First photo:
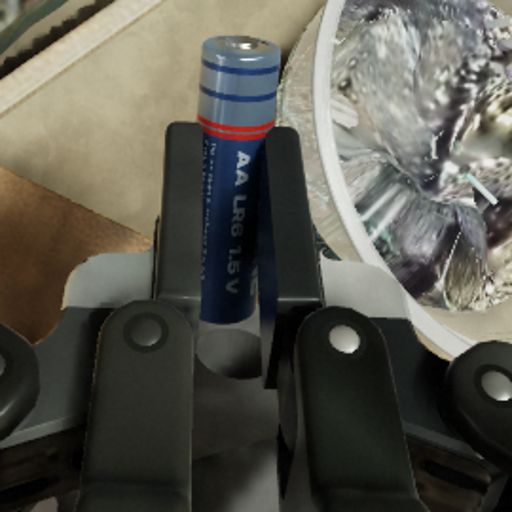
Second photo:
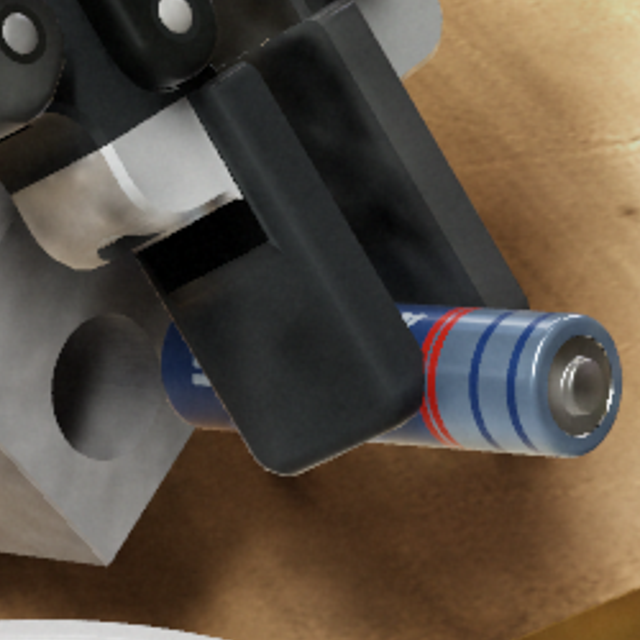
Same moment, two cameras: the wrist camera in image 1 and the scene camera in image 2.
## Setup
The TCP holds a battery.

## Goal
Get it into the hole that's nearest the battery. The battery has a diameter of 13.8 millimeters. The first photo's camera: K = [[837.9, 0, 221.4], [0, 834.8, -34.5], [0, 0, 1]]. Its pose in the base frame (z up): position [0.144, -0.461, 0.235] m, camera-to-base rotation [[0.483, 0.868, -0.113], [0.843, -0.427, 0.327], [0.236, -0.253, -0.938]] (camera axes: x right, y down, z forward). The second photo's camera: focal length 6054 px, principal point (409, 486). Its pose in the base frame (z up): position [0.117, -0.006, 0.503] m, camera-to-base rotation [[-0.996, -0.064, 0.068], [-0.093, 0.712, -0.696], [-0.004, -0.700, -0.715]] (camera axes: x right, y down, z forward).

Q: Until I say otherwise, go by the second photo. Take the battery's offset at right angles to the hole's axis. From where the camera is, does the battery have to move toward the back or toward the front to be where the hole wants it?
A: front

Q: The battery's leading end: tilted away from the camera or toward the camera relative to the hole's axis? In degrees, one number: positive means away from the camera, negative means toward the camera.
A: -3.4

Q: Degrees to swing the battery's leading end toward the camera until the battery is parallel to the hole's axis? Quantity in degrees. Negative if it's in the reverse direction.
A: -3.4
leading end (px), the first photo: (219, 304)
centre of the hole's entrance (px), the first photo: (235, 352)
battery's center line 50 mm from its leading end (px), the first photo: (241, 40)
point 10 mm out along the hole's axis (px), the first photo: (243, 304)
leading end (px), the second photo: (204, 360)
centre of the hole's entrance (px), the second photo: (106, 387)
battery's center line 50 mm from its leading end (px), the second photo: (586, 386)
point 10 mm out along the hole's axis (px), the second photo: (173, 394)
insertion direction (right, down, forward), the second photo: [-0.71, -0.08, 0.70]
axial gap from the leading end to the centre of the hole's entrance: 10.5 mm
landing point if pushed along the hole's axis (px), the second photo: (133, 353)
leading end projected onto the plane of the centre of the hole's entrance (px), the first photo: (211, 355)

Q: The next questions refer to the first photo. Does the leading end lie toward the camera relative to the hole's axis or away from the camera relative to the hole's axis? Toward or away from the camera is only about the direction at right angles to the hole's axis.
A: toward

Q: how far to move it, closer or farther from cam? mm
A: farther, 2.3 mm

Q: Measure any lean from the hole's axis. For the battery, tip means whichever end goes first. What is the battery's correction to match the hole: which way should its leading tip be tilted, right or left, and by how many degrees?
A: Left, 3.6 degrees

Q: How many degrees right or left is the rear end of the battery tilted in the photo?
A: 3.6° left.
